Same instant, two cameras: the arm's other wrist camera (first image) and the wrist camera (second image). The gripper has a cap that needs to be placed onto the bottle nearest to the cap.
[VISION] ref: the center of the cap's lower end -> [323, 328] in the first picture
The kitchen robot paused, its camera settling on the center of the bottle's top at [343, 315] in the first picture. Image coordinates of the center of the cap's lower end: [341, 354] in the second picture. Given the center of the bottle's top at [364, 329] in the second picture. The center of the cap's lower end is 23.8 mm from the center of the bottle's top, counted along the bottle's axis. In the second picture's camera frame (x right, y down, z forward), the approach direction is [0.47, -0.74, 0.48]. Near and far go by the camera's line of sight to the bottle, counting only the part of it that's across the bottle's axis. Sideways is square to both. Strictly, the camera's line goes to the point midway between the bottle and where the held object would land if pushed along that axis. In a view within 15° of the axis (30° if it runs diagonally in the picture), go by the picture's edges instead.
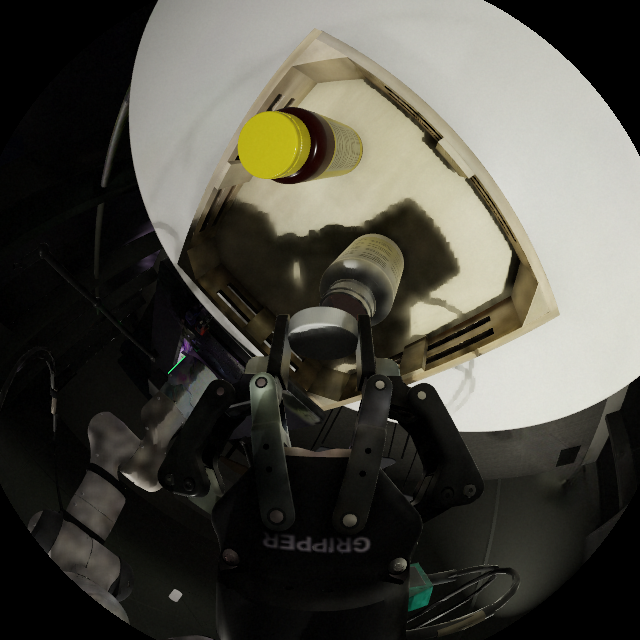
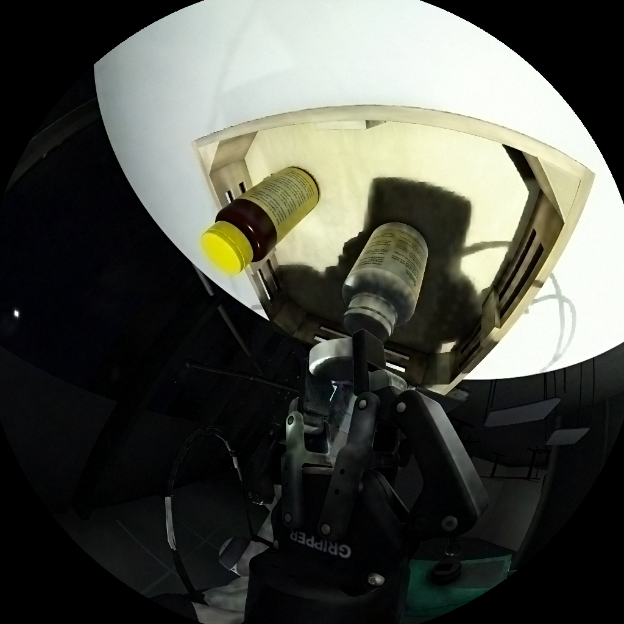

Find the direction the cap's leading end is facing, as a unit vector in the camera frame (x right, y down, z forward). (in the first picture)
[0.06, -0.82, 0.57]
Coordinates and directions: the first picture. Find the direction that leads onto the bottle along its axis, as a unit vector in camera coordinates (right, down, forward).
[0.40, -0.55, 0.73]
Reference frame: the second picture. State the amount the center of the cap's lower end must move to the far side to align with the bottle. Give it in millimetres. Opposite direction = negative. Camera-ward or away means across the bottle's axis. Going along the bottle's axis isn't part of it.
0.2
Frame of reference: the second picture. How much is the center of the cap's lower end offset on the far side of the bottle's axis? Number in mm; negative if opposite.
-0.2
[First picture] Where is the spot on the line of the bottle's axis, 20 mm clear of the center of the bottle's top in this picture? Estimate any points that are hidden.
[332, 333]
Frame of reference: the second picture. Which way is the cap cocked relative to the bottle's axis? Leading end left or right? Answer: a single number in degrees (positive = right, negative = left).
-26
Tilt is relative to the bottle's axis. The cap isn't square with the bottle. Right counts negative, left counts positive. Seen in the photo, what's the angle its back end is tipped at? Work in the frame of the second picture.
-26°
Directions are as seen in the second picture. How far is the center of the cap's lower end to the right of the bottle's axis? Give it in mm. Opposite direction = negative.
-6.9
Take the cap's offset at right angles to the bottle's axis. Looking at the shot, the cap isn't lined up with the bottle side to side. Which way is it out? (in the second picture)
Left
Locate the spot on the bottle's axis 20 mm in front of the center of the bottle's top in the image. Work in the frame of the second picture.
[353, 354]
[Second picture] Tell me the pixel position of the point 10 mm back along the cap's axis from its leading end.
[342, 368]
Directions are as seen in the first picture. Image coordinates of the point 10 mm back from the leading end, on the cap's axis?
[322, 343]
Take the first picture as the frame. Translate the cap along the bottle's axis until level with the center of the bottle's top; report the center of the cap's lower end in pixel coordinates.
[337, 306]
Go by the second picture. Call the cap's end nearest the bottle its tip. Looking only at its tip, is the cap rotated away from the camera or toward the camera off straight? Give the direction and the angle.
Away from the camera, 5°
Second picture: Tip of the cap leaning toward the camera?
No
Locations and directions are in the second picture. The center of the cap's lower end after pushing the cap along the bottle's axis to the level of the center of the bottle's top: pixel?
[355, 325]
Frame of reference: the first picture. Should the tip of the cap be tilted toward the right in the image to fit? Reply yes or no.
yes
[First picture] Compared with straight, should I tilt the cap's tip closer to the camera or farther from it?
Farther from the camera.
